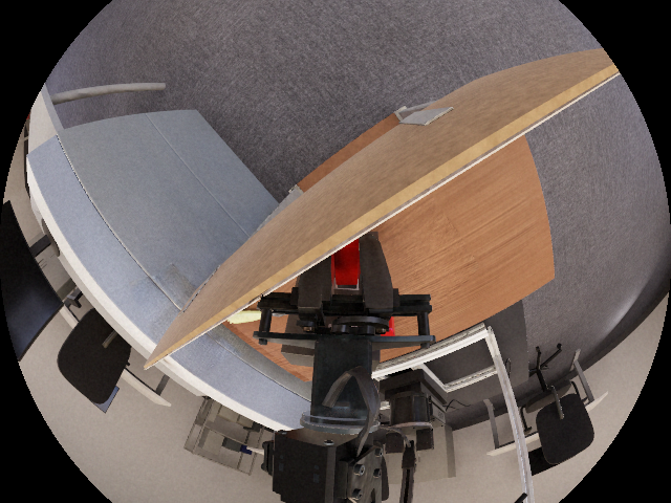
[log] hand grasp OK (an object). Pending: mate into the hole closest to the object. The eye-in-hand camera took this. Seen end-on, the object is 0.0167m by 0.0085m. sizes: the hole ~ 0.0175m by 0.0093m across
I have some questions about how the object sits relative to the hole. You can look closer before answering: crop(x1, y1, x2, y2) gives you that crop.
crop(280, 230, 390, 340)
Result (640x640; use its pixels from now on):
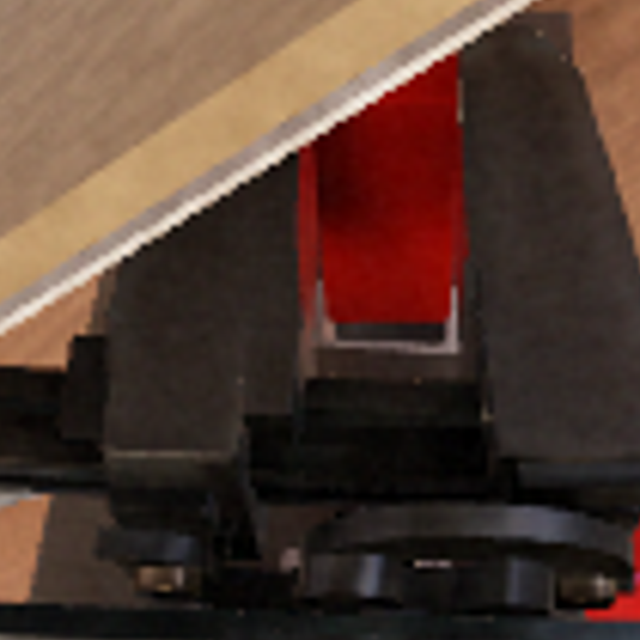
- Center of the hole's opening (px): (387, 315)
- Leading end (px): (388, 296)
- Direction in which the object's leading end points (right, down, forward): [0.05, 0.60, 0.80]
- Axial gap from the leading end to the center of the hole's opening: 11.0 mm
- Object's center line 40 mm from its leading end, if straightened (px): (387, 95)
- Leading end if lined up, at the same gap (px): (387, 271)
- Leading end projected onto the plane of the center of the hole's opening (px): (388, 340)
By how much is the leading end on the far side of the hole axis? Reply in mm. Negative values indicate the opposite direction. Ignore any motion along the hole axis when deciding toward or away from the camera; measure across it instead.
-4.2
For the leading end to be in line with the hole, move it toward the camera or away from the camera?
Away
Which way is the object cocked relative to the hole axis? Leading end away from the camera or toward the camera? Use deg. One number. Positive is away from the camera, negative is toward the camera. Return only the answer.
5
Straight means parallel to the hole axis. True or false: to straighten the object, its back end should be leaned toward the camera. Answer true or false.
false
